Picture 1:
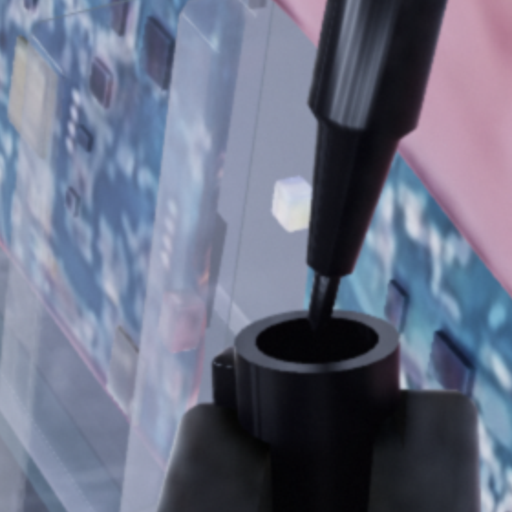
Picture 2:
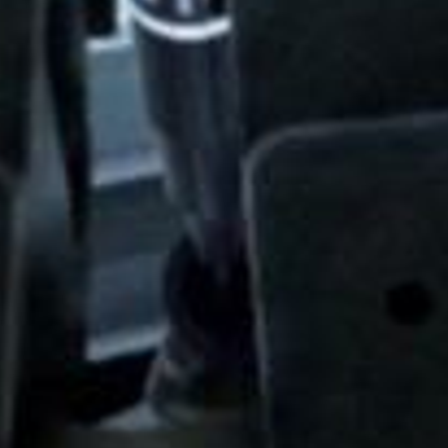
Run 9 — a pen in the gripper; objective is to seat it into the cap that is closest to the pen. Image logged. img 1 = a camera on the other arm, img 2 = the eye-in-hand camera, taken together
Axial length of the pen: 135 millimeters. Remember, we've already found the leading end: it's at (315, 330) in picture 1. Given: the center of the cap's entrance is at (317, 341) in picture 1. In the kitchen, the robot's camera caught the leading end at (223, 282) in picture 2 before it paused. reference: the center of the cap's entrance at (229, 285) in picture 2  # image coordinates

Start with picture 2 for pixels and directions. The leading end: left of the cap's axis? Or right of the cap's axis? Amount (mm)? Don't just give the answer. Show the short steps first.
Leading end at (223, 282), cap at (229, 285)
Gap along the axis ≈ 0.5 mm
Pushed straight in, it lands at (223, 284)
Its miss has a component of 5.9 px left
Scale that way ≈ 12.41 px/mm
Offset = 5.9 / 12.41 = 0.5 mm
Answer: left, 0.5 mm
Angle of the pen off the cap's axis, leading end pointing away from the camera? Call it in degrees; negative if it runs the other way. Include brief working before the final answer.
Leading end at (223, 282)
30 mm back along its center line: (200, 62)
If it were straight, that would be at (212, 154)
The difference has a component of 97.1 px away from the camera
At about 13.27 px/mm, that's 97.1 / 13.27 = 7.3 mm
Its tail end leans asin(7.3 / 30) = 14° that way, so its leading end points toward the camera
Answer: -14
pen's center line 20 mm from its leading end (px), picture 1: (378, 40)
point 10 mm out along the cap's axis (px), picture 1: (312, 198)
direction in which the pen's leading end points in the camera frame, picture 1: [-0.21, 0.96, 0.18]
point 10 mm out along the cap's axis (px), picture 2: (226, 245)
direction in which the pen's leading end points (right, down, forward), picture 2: [0.06, 0.73, 0.68]
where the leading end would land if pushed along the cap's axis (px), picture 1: (316, 338)
